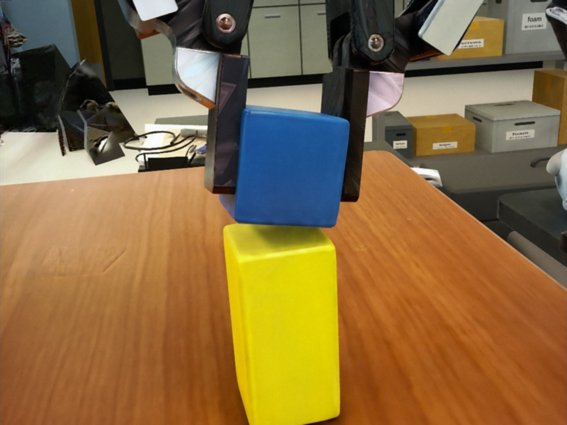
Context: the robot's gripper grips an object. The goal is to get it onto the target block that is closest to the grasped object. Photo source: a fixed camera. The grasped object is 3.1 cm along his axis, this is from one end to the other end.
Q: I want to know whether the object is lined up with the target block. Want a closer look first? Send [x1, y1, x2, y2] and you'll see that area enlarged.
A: [180, 90, 390, 300]
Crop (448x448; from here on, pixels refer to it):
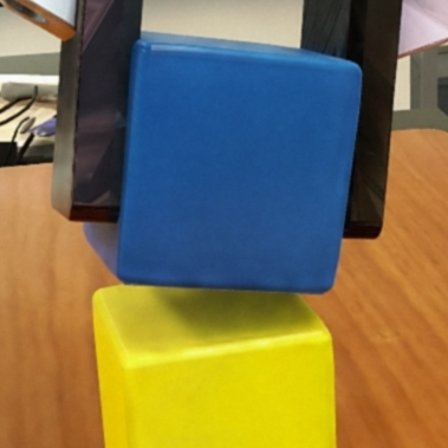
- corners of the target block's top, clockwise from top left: (89, 284), (277, 259), (335, 330), (120, 361)
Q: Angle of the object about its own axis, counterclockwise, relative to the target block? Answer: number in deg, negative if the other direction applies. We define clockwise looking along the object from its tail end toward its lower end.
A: +1.2
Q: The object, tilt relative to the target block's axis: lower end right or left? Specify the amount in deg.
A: left, 9.7°
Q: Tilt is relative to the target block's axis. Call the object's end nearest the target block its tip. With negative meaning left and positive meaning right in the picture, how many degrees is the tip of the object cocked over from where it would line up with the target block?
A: -9.7°
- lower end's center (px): (202, 266)
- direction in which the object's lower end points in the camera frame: [-0.11, 0.97, 0.20]
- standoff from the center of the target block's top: 6.2 mm
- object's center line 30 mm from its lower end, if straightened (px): (189, 53)
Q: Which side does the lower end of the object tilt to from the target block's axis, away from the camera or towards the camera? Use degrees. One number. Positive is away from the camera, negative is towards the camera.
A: -8.2
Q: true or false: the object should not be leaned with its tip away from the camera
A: false
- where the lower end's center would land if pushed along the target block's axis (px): (204, 307)
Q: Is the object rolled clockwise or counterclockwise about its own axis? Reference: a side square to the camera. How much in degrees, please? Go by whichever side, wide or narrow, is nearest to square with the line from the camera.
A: counterclockwise, 15.2°
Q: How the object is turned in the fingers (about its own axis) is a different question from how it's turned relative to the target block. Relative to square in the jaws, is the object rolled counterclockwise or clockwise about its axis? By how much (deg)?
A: counterclockwise, 1.8°
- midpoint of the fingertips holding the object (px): (213, 228)
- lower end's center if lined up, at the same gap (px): (203, 265)
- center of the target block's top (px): (205, 306)
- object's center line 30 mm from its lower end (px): (226, 50)
